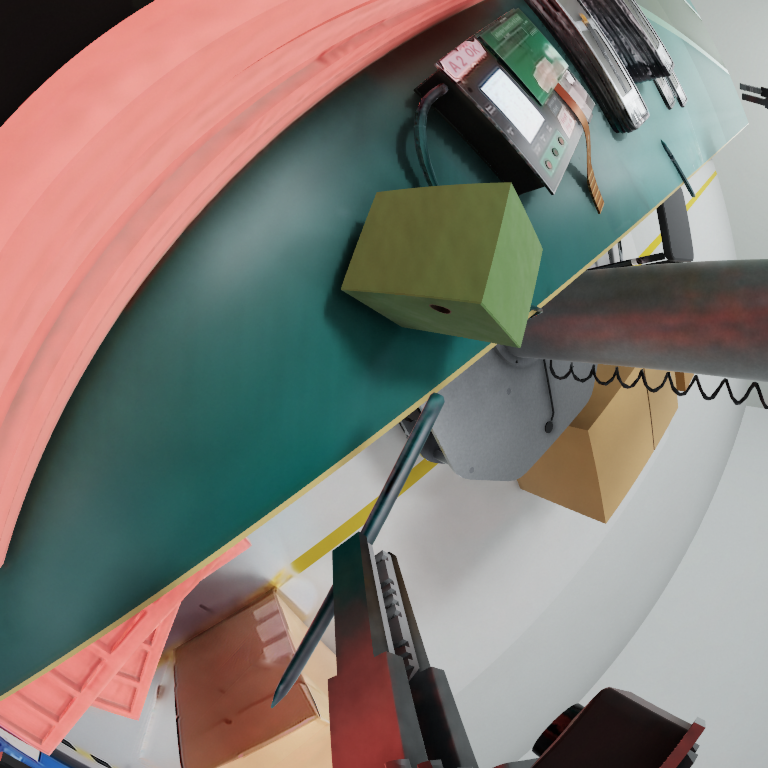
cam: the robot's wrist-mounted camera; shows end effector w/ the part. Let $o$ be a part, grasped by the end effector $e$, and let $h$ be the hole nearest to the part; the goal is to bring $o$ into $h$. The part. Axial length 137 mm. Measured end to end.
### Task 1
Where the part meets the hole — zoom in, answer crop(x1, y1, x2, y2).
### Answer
crop(320, 250, 540, 470)
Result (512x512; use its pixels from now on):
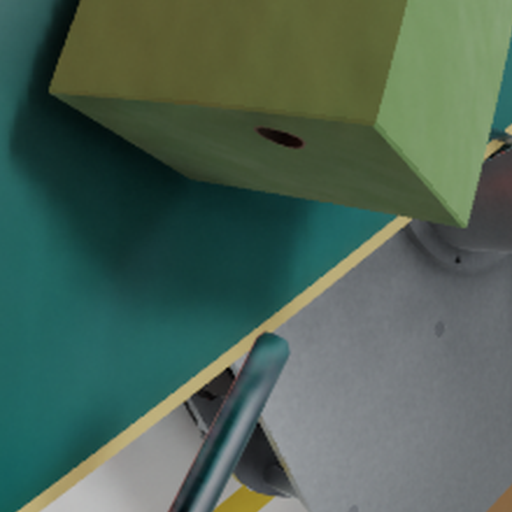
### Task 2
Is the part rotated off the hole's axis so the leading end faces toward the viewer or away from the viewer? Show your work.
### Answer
If it were straight, the part would be seen about 87° from end-on
It's seen about 78° from end-on
Its rear end leans 87 - 78 = 9° toward the viewer, so its leading end points away from the viewer
=> away
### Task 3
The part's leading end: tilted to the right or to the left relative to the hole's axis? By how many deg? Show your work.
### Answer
Leading end at [277, 337]
20 mm back along its center line: [217, 462]
If it were straight, that would be at [236, 469]
The difference has a component of 20.7 px to the left
At about 6.96 px/mm, that's 20.7 / 6.96 = 3.0 mm
Its rear end leans asin(3.0 / 20) = 9° that way, so its leading end points to the right
=> right, 9 degrees
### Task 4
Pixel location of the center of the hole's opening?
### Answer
[279, 137]
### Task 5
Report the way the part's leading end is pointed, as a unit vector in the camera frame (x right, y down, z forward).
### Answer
[0.45, -0.88, 0.17]
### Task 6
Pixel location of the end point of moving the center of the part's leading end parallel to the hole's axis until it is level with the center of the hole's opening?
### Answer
[331, 157]
